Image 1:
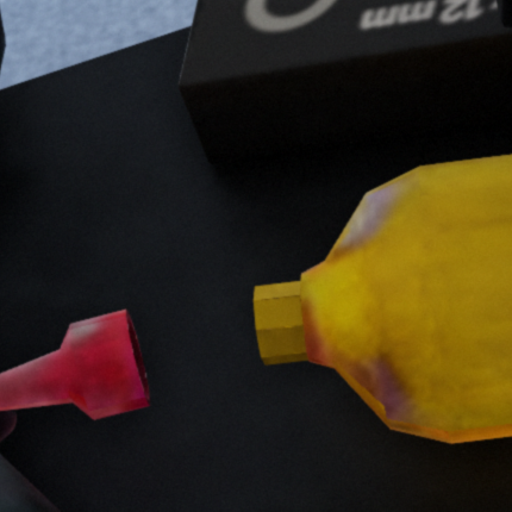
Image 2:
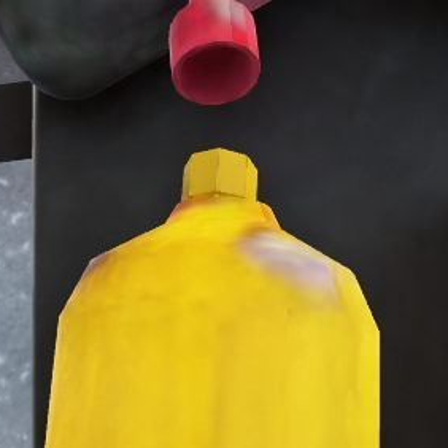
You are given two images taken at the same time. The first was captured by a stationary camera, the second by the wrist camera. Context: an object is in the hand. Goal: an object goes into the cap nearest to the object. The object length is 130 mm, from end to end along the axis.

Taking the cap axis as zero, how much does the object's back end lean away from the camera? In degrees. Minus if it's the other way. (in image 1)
-5
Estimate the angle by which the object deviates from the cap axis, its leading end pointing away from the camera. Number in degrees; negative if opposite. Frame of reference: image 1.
5
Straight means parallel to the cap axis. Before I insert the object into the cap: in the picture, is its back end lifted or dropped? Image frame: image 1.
Dropped
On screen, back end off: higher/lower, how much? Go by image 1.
Lower, 6°
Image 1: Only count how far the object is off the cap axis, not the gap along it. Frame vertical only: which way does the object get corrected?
Toward the bottom
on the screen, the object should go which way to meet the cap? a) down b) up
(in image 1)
a
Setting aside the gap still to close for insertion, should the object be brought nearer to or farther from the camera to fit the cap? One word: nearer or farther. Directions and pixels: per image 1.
farther
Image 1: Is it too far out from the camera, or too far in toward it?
Too far in toward the camera, 1.8 mm.
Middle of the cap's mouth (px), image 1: (137, 357)
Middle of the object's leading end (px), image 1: (259, 325)
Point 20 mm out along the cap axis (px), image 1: (237, 335)
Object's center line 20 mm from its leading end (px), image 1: (362, 313)
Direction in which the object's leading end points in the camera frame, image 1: [-0.98, 0.12, 0.15]
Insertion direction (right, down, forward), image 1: [-0.97, 0.22, 0.06]
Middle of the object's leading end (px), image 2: (220, 169)
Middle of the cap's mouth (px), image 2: (216, 75)
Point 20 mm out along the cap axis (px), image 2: (222, 155)
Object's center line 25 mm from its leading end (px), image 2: (212, 284)
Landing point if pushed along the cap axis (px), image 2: (213, 68)
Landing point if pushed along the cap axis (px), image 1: (135, 354)
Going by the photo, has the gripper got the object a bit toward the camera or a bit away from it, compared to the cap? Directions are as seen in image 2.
A bit toward the camera, 1.9 mm.
